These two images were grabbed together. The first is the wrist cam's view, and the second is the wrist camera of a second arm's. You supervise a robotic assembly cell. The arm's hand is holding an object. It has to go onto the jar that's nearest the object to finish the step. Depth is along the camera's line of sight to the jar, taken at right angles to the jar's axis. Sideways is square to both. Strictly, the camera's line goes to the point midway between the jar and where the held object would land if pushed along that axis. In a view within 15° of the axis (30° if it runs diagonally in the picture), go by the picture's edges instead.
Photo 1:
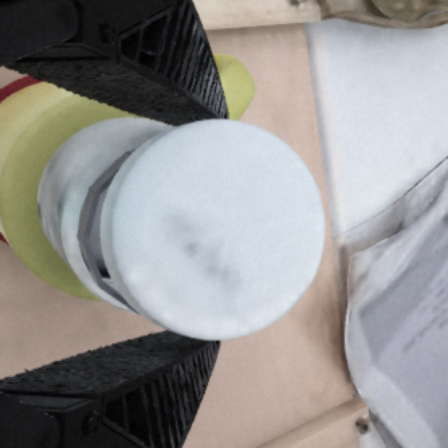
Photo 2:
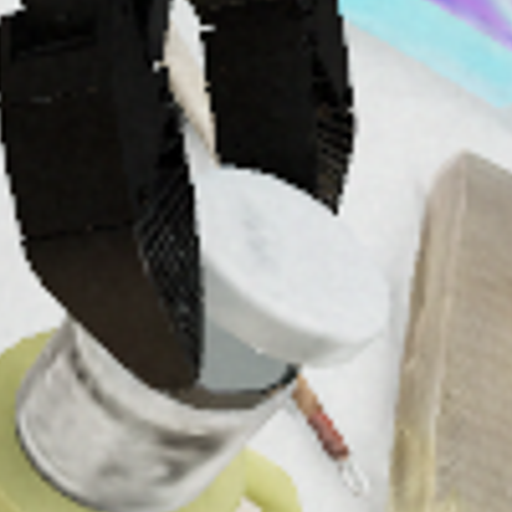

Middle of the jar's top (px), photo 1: [183, 231]
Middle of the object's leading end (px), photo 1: [216, 228]
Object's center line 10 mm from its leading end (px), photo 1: [231, 229]
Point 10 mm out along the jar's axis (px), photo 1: [196, 239]
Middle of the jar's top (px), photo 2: [213, 311]
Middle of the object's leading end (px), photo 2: [263, 278]
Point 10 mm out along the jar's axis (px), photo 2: [234, 287]
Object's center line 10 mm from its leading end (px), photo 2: [290, 251]
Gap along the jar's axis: 14 mm
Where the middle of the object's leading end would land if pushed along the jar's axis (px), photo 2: [233, 313]
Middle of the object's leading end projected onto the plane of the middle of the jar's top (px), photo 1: [197, 218]
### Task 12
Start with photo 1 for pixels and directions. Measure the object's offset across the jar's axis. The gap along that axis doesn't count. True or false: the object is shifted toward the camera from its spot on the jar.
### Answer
False
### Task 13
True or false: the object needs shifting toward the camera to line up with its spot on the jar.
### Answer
True
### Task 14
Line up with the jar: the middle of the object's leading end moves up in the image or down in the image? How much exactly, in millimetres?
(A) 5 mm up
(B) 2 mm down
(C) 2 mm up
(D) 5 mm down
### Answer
D
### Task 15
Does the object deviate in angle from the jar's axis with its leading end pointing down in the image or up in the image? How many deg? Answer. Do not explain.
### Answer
Down, 11°
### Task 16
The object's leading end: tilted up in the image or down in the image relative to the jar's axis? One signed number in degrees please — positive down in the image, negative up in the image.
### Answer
11
